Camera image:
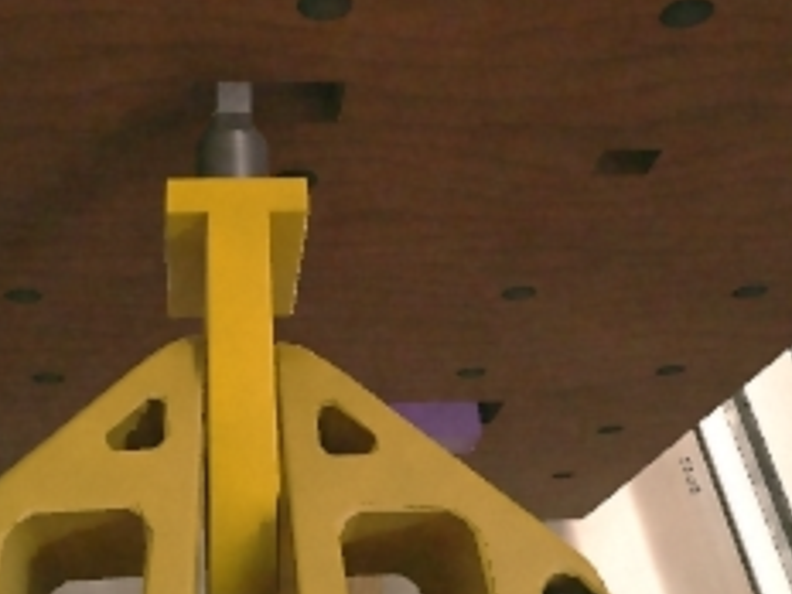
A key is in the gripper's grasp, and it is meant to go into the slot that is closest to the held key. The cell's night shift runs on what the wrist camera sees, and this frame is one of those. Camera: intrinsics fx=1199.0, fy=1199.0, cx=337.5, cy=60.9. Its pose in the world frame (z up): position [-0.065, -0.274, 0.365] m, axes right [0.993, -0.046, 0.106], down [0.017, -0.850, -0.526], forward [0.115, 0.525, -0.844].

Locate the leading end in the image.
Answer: (230,121)
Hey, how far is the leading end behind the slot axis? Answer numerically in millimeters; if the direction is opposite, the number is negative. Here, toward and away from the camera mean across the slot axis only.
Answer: -3.3
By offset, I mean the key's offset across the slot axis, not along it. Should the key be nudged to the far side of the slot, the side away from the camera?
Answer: Yes
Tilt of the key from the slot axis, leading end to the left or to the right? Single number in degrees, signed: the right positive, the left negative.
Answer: -1
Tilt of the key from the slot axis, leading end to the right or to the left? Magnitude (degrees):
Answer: Left, 1°
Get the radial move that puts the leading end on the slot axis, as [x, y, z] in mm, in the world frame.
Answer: [4.4, -0.1, -3.1]
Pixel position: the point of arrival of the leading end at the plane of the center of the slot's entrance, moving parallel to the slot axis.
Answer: (230,87)
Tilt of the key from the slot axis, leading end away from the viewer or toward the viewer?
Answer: Away
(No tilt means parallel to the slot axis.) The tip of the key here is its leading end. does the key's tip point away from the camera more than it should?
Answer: yes
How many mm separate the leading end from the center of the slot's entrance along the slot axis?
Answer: 4.6 mm
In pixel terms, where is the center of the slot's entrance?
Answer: (267,101)
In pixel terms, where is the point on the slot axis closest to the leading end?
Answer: (267,134)
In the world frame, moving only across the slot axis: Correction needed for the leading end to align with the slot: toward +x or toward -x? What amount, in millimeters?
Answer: +x, 4.4 mm
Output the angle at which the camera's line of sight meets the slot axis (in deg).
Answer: 59°
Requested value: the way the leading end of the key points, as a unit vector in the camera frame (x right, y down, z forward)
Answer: [-0.07, -0.80, 0.60]
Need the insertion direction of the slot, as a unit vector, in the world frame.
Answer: [0.00, 1.00, -0.02]
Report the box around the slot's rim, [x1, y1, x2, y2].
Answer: [191, 80, 345, 121]
